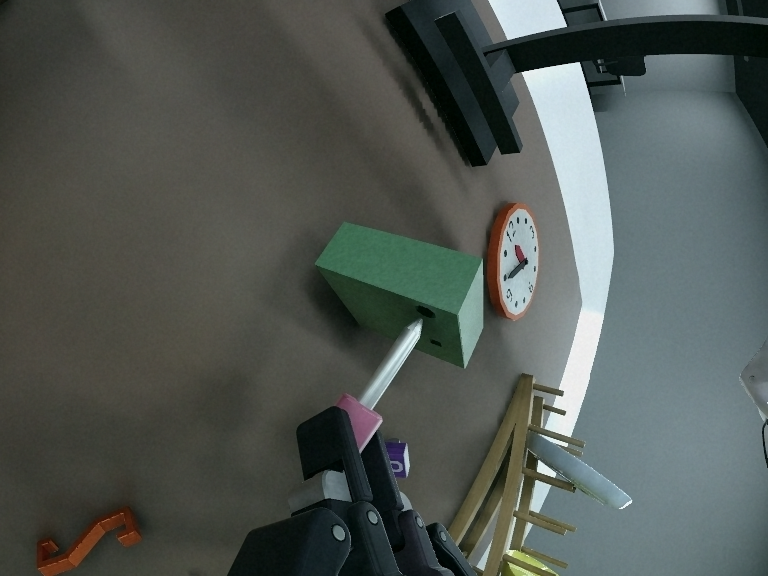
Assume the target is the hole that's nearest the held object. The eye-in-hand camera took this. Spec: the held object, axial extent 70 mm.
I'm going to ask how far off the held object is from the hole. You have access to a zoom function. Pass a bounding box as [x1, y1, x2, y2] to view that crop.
[370, 290, 470, 390]
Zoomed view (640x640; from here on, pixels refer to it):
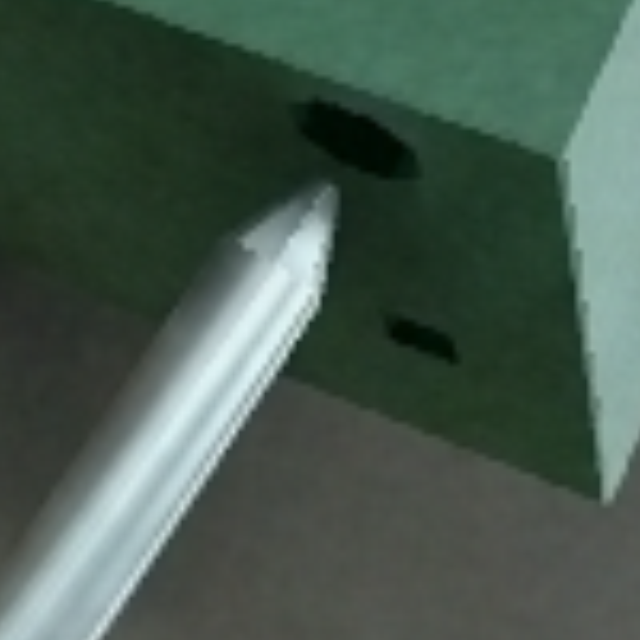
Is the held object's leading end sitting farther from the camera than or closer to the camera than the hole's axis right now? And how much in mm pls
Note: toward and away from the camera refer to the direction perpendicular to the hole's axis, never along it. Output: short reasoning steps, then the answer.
Leading end at [325, 183], hole at [354, 140]
Gap along the axis ≈ 1.2 mm
Pushed straight in, it lands at [333, 168]
Its miss has a component of 34.0 px farther from the camera
Scale that way ≈ 5.44 px/mm
Offset = 34.0 / 5.44 = 6.2 mm
Final answer: farther, 6.2 mm
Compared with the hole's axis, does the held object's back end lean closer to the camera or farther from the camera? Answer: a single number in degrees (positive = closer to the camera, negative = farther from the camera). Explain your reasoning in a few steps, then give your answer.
If it were straight, the held object would be seen about 71° from end-on
It's seen about 75° from end-on
Its back end leans 75 - 71 = 4° farther from the camera, so its leading end points closer to the camera
Final answer: -4
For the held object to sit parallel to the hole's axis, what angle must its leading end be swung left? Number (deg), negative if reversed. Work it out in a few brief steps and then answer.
Leading end at [325, 183]
30 mm back along its center line: [69, 575]
If it were straight, that would be at [108, 594]
The difference has a component of 43.5 px left
At about 16.25 px/mm, that's 43.5 / 16.25 = 2.7 mm
Its back end leans asin(2.7 / 30) = 5° that way, so its leading end points right
Final answer: 5
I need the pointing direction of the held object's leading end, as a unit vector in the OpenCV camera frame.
[0.55, -0.79, 0.27]
